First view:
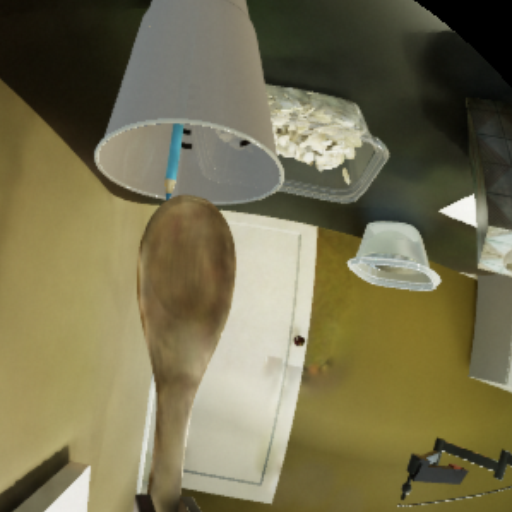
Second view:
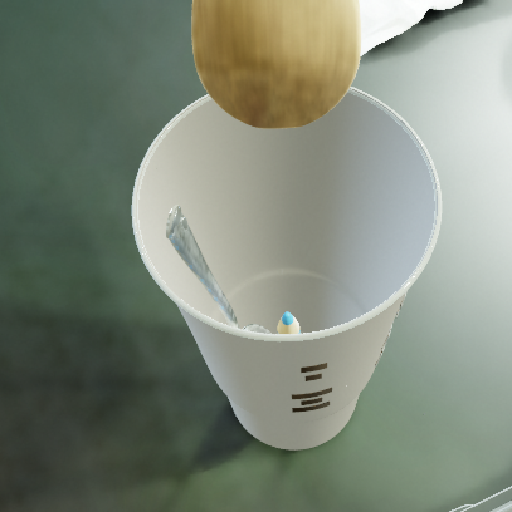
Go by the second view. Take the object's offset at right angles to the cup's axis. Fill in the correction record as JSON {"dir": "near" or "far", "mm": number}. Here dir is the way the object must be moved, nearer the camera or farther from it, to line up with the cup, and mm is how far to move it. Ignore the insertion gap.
{"dir": "near", "mm": 14}

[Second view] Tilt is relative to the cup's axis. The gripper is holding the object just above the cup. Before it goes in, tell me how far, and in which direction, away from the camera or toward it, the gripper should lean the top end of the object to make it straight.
7.7 degrees, toward the camera

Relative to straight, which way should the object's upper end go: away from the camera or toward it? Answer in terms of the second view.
Its upper end should go toward the camera.
